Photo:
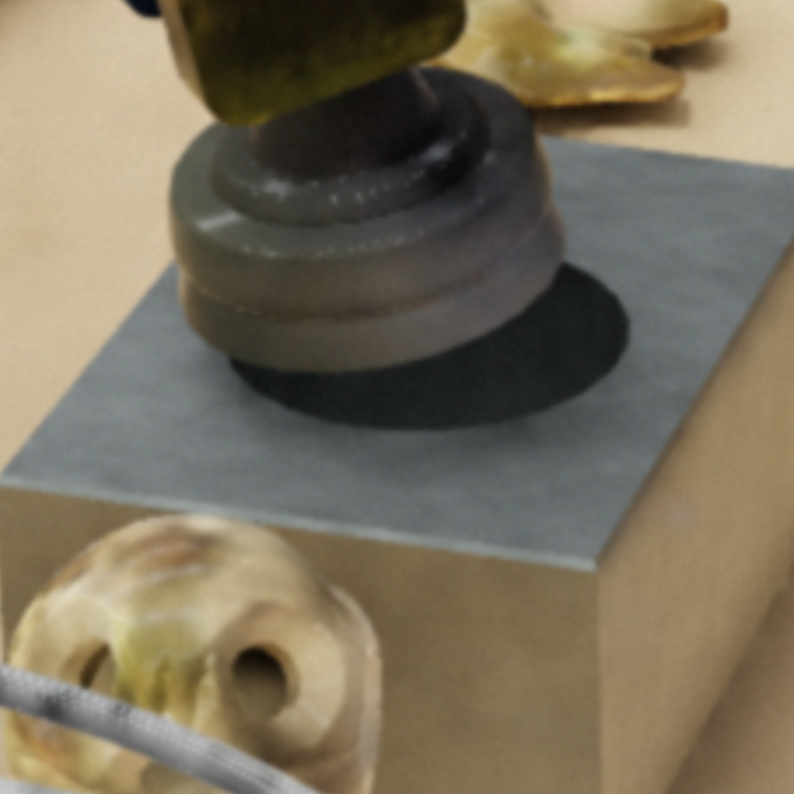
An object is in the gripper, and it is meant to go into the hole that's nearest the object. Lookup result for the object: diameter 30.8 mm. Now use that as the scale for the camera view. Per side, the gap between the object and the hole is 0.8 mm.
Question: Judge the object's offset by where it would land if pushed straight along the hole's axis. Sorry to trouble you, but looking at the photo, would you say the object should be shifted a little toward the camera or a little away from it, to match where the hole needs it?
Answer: away
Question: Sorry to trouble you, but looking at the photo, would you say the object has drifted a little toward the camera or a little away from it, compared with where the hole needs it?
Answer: toward
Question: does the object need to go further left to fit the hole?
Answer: no
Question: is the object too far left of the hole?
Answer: yes
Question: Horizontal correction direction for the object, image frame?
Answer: right
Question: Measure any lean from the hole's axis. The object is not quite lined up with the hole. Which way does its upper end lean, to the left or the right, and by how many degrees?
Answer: To the left, 8°
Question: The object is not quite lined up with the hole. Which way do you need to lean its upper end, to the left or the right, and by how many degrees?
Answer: To the right, 8°
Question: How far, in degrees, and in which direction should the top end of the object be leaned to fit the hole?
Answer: 8° to the right
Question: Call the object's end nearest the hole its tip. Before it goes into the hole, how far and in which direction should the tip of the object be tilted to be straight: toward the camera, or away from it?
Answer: 3° toward the camera
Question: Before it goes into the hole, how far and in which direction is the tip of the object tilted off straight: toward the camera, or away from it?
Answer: 3° away from the camera
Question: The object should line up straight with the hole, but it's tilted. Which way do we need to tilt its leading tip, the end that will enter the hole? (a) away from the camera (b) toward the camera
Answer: b
